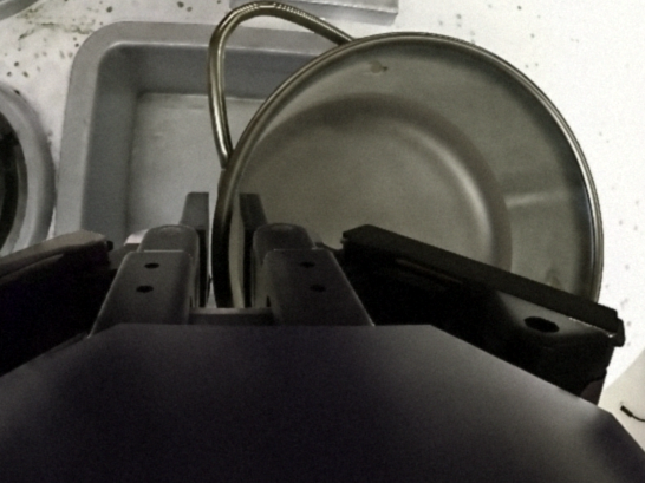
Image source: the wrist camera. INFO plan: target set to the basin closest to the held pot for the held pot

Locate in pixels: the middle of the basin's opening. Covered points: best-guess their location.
[297, 200]
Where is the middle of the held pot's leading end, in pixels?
[364, 251]
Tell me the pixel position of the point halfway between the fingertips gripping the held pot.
[223, 229]
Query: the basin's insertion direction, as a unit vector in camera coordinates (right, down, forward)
[-0.15, 0.00, 0.99]
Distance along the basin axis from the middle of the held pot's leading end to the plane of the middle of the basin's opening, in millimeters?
Unclear when looking along the axis: roughly 61 to 91 mm. A side view would settle it.
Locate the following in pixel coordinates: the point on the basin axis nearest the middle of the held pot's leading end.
[315, 184]
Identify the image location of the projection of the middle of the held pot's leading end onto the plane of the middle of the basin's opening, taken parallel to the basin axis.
[333, 250]
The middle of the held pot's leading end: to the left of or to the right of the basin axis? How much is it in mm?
19.1 mm right
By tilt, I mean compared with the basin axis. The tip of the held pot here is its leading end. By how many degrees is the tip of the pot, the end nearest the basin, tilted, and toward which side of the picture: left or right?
10.2° to the left
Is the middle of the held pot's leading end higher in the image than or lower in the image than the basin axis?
lower
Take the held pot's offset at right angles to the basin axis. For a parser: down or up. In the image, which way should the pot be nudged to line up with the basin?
up
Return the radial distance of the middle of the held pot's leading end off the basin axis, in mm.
31.9
